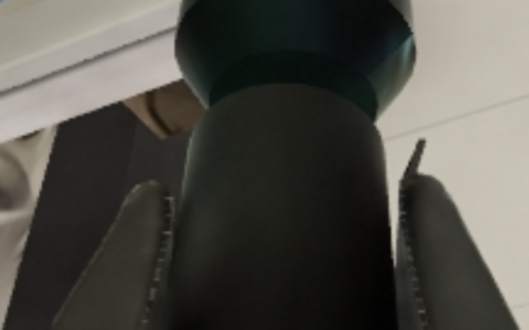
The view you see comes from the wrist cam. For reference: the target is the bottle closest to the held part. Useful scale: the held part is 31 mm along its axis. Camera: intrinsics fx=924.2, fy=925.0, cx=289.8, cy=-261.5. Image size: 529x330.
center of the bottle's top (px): (292, 105)
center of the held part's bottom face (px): (286, 155)
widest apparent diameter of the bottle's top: 182 px
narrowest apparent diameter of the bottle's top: 114 px
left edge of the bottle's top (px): (201, 101)
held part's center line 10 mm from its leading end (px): (283, 242)
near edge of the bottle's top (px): (295, 44)
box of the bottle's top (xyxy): [202, 44, 384, 160]
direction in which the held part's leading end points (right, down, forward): [0.03, -0.43, 0.90]
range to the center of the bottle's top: 11.1 cm
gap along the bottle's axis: 5.8 mm
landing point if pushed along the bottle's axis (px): (288, 108)
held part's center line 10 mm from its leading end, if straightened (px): (282, 249)

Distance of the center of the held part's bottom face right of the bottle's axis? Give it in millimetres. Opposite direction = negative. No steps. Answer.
-0.5

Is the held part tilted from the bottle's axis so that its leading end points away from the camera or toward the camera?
away

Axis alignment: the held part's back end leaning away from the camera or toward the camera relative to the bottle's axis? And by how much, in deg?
7 degrees toward
